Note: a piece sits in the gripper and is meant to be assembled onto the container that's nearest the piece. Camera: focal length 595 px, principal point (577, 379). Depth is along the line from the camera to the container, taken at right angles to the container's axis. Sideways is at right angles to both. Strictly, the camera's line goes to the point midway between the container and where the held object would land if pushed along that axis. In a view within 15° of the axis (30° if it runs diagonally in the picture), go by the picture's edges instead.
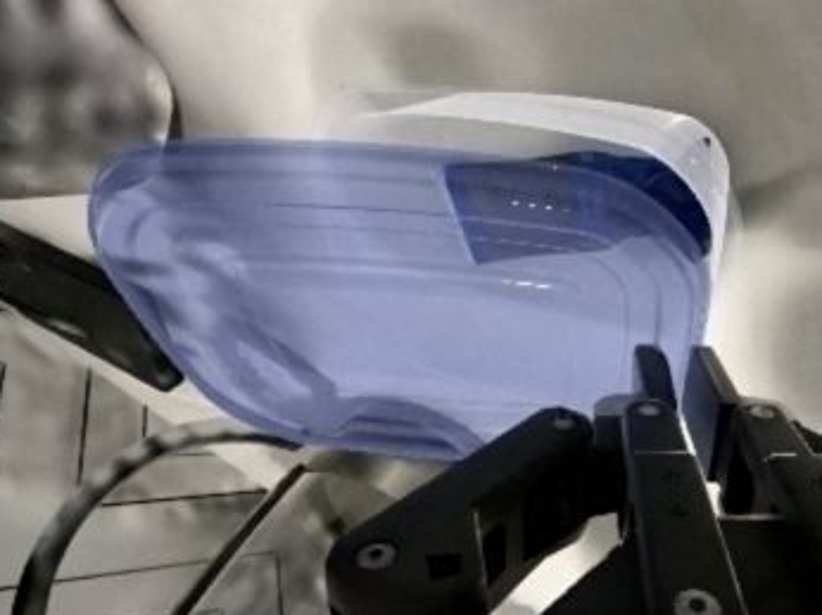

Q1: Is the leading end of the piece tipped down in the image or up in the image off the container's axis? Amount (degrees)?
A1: Up, 21°

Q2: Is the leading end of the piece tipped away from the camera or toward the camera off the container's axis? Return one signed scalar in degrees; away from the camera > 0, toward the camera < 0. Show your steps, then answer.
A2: Leading end at (419, 337)
10 mm back along its center line: (410, 363)
If it were straight, that would be at (398, 357)
The difference has a component of 1.6 px toward the camera
At about 2.08 px/mm, that's 1.6 / 2.08 = 0.8 mm
Its rear end leans asin(0.8 / 10) = 5° that way, so its leading end points away from the camera
Answer: 5

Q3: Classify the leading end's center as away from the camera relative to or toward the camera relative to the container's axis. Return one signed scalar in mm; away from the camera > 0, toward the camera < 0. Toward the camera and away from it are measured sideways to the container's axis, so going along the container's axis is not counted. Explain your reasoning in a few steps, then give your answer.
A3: Leading end at (419, 337), container at (501, 280)
Gap along the axis ≈ 40.5 mm
Pushed straight on, it lands at (487, 272)
Its miss has a component of 4.5 px away from the camera
Scale that way ≈ 2.14 px/mm
Offset = 4.5 / 2.14 = 2.1 mm
Answer: 2.1
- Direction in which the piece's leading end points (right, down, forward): [0.08, -0.78, 0.63]
